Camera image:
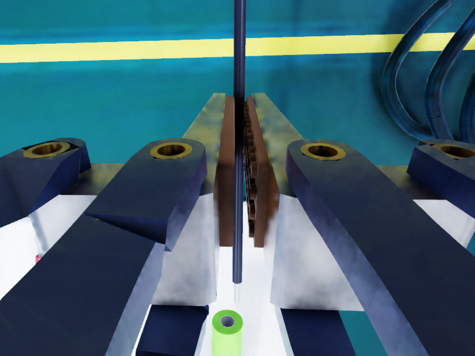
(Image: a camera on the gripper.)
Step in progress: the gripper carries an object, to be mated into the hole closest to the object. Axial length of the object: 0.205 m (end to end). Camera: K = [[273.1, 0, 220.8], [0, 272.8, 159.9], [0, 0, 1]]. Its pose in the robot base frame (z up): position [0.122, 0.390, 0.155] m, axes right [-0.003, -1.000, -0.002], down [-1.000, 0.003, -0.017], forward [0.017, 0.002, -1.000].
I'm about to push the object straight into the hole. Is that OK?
No. Shift the object 3.6 mm to the left and 1.9 mm further from the camera. Then guide it straight in.
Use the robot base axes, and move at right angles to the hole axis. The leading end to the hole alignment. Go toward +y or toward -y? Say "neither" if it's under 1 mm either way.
+y
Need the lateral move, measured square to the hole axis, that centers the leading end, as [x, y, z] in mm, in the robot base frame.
[0.6, 3.5, -2.1]
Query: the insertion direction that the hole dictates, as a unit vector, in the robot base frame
[-0.97, 0.03, -0.25]
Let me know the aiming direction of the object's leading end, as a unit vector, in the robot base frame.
[-0.97, 0.00, -0.24]
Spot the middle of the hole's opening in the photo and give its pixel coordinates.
(227, 321)
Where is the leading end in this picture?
(236, 301)
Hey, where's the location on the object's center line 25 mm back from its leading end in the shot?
(237, 247)
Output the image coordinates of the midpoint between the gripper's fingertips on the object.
(238, 125)
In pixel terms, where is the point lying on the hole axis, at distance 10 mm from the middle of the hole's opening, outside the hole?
(228, 301)
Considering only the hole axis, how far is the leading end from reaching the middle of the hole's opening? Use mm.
11.9 mm
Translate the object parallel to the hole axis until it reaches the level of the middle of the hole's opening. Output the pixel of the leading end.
(235, 325)
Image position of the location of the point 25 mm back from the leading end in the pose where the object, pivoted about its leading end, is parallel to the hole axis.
(239, 247)
